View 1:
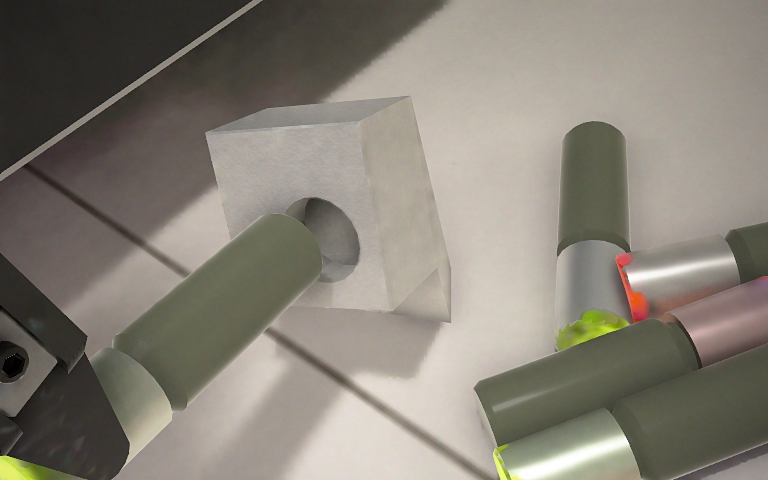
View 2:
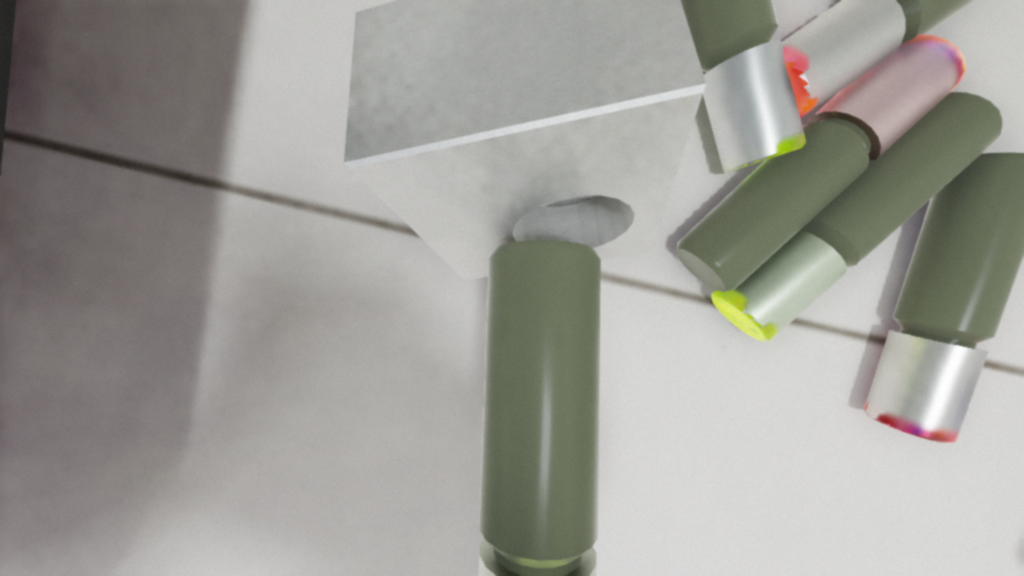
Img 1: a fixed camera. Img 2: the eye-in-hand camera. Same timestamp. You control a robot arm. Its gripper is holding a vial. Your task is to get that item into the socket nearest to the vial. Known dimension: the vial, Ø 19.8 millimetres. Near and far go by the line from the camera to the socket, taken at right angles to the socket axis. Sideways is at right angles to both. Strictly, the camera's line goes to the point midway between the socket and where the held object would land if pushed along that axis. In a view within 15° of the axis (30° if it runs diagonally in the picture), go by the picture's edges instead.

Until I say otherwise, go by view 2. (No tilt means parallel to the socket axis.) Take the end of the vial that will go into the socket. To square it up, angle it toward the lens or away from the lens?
Away from the lens
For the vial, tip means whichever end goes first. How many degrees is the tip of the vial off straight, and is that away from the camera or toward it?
13°, toward the camera
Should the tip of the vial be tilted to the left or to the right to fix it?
The tip should be tilted to the left.
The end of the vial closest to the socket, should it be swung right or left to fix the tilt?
It should be swung left.
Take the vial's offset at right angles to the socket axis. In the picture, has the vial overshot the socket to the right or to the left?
It has overshot to the left.
